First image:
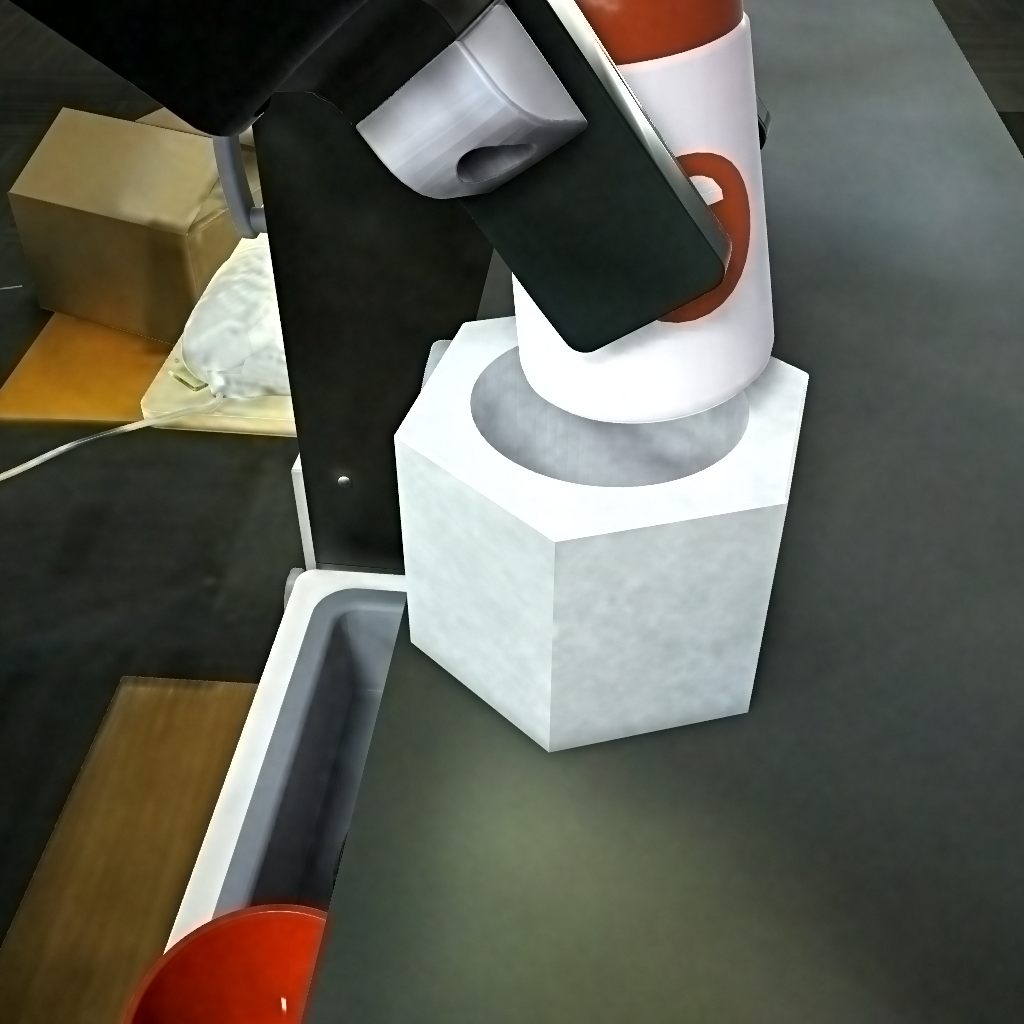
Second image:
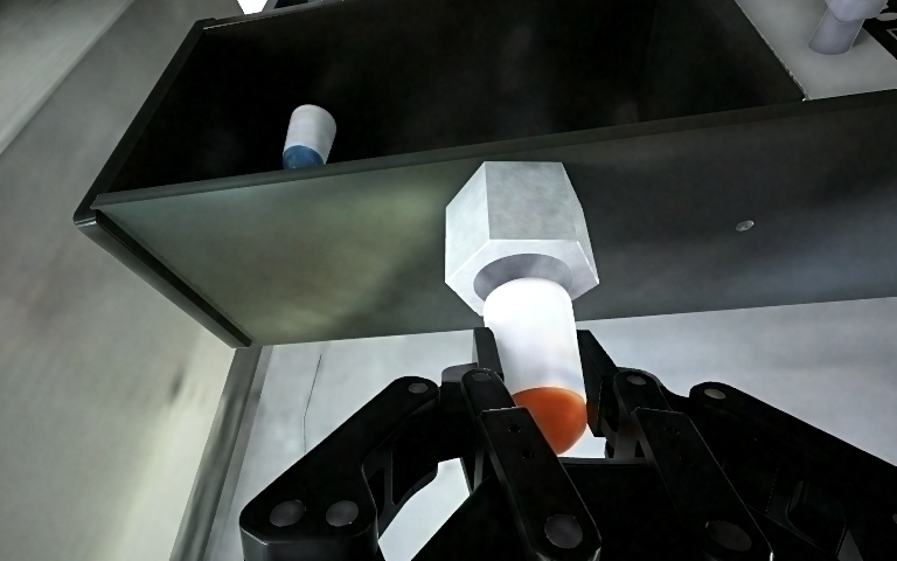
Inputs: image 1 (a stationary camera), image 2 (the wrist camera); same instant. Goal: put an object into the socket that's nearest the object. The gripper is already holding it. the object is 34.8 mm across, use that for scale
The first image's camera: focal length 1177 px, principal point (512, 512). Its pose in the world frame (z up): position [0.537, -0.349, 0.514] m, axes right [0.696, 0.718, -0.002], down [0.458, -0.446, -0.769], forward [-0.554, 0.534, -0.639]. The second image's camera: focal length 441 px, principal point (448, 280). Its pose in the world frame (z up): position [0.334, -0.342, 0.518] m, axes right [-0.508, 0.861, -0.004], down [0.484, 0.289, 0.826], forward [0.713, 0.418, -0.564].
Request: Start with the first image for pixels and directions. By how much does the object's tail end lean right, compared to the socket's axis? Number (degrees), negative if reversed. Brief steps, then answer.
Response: Leading end at (646, 363)
30 mm back along its center line: (629, 155)
If it were straight, that would be at (663, 156)
The difference has a component of 34.2 px left
At about 8.09 px/mm, that's 34.2 / 8.09 = 4.2 mm
Its tail end leans asin(4.2 / 30) = 8° that way, so its leading end points right
Final answer: -8

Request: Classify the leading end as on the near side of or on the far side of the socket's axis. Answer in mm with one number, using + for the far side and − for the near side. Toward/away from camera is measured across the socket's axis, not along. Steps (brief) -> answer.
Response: The first image: leading end at (646, 363), socket at (608, 401)
The second image: leading end at (525, 303), socket at (522, 283)
Let g be the gap along the axis, d the offset away from the first image's camera, and s the offset to the right in the first image
s ≈ 4.9 mm
In the first image it looks 5.5 mm out along the axis: 0.83 g + 0.56 d - 0.01 s = 5.5
In the second image it looks 0.5 mm across the axis (right is positive): 1.0 d - 0.04 s = 0.5
Solving: g = 6.2 mm, d = 0.7 mm
Final answer: 0.7

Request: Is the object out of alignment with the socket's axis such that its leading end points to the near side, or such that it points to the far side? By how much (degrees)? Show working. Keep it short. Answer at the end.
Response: If it were straight, the object would be seen about 58° from end-on
It's seen about 59° from end-on
Its tail end leans 59 - 58 = 1° to the far side, so its leading end points to the near side
Final answer: near side, 1°

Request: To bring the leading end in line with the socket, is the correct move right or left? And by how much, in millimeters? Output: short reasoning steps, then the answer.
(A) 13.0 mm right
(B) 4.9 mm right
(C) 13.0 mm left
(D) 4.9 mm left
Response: Leading end at (646, 363), socket at (608, 401)
Gap along the axis ≈ 6.3 mm
Pushed straight in, it lands at (643, 400)
Its miss has a component of 34.6 px right
Scale that way ≈ 7.0 px/mm
Offset = 34.6 / 7.0 = 4.9 mm
Final answer: D
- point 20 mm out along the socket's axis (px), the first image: (616, 275)
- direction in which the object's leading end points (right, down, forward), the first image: [0.14, 0.79, 0.60]
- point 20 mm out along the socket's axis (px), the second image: (527, 327)
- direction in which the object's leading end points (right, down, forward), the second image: [0.00, -0.74, 0.68]
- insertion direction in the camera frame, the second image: [0.00, -0.83, 0.56]
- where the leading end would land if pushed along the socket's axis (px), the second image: (524, 290)
